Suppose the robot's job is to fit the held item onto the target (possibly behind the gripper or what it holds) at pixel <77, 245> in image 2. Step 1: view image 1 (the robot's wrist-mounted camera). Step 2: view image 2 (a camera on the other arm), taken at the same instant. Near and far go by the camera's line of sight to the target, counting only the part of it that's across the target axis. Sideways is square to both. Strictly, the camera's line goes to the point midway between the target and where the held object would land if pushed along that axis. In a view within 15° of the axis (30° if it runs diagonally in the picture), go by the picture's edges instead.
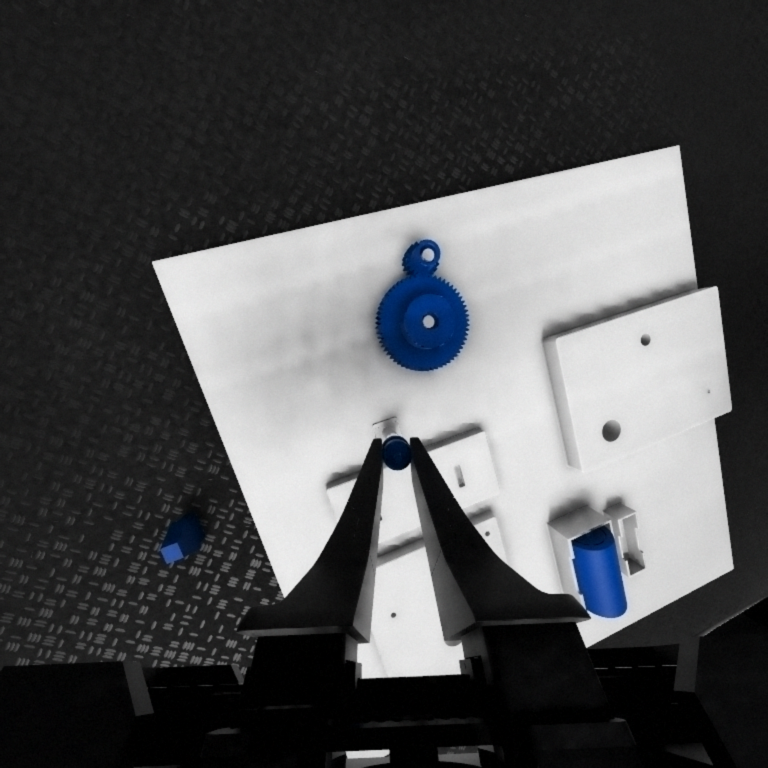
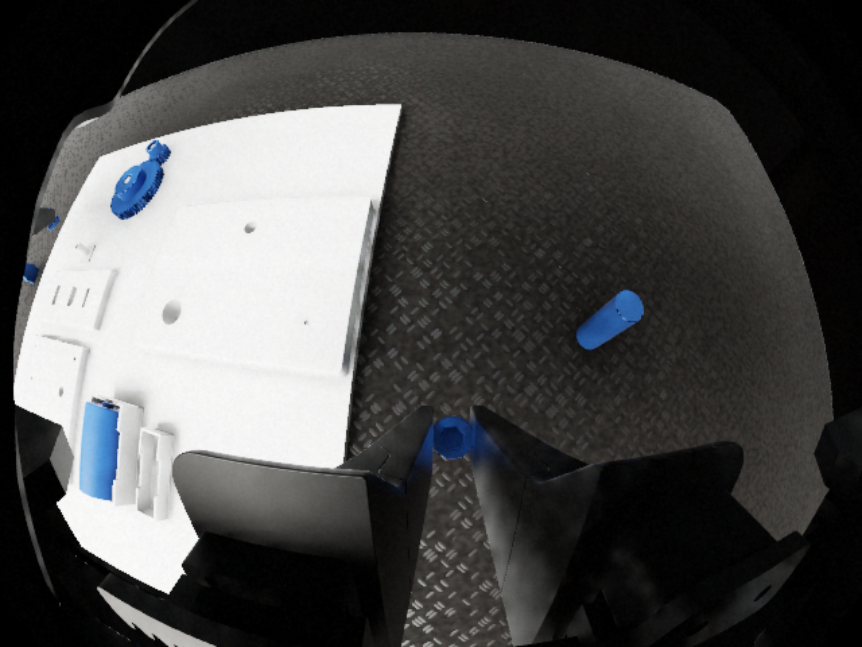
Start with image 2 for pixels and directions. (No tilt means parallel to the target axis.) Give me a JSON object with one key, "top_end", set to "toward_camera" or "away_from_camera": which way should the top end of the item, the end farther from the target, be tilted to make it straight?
{"top_end": "toward_camera"}

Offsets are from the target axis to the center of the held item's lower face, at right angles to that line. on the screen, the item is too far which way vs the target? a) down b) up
b

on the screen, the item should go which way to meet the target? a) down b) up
a

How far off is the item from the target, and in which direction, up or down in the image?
3.6 mm up

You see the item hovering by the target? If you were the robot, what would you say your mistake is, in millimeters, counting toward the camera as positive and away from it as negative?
-5.4 mm

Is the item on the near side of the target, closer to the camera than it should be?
No
